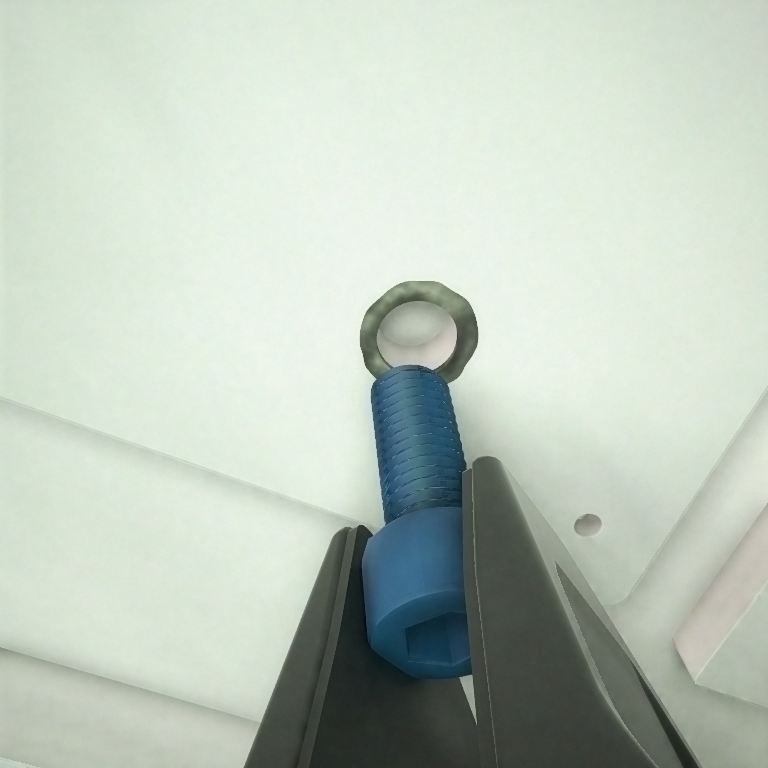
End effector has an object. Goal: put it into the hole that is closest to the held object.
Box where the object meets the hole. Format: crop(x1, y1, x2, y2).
crop(200, 250, 650, 700)
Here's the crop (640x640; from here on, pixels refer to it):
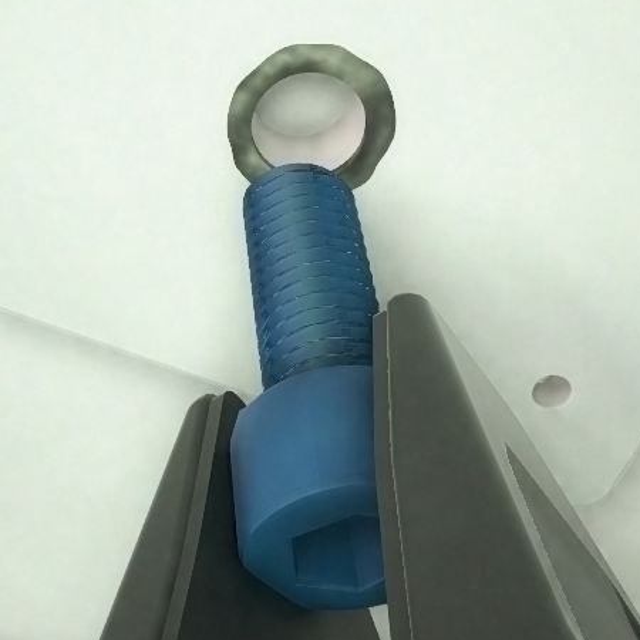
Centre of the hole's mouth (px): (309, 127)
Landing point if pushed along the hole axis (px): (291, 163)
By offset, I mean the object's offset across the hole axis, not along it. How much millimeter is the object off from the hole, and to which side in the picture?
1.8 mm to the left
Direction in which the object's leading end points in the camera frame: [-0.09, -0.65, 0.75]
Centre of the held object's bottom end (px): (298, 204)
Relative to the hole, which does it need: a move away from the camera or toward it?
toward
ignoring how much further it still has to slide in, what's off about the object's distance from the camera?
it's too far
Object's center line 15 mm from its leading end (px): (325, 364)
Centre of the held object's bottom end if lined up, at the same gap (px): (317, 165)
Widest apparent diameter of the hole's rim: 116 px
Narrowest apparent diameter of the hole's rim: 107 px
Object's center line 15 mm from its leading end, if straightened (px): (314, 307)
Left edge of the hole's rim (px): (251, 138)
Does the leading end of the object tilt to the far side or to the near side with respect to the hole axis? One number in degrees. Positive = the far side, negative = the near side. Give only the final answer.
-18
